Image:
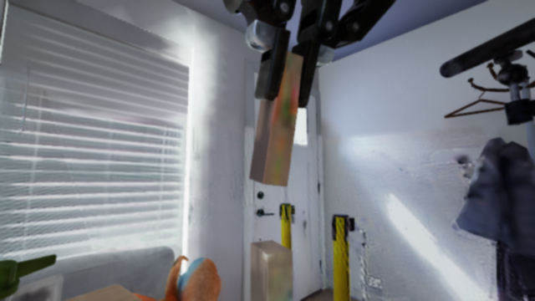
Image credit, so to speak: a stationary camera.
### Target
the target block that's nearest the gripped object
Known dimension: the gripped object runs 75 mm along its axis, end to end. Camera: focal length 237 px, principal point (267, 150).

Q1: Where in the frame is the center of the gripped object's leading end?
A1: (266, 182)

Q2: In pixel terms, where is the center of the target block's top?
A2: (270, 246)

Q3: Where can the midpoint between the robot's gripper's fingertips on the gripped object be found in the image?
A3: (280, 102)

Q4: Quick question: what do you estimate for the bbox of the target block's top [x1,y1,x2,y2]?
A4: [250, 239, 293, 254]

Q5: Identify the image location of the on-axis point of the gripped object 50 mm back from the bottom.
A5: (278, 101)

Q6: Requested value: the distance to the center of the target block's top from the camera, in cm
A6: 14.5 cm

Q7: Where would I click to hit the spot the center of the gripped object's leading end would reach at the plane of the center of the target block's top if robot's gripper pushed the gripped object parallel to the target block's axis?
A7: (267, 244)

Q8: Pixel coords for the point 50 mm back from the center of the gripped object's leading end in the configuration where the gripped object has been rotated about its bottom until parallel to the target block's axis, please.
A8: (266, 101)

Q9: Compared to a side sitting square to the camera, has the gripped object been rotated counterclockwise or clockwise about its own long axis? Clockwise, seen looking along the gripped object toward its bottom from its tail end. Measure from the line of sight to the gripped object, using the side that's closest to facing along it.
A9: counterclockwise

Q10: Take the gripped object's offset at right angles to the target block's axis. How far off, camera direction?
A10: 3 mm too far from the camera.

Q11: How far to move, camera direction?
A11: 3 mm toward the camera.

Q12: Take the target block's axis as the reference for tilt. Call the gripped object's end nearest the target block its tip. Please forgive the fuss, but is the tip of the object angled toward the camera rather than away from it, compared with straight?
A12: No

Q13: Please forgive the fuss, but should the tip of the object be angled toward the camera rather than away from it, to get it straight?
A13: Yes

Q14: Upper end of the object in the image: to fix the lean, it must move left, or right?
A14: left

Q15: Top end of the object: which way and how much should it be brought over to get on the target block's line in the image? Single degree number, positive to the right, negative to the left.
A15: -9°

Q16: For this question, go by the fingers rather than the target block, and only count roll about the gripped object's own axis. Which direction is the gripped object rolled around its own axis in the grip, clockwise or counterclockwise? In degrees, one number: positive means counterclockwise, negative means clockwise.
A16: -1

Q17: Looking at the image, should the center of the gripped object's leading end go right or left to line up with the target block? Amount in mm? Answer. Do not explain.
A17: right, 2 mm

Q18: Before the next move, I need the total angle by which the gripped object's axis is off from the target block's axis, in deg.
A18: 9 degrees
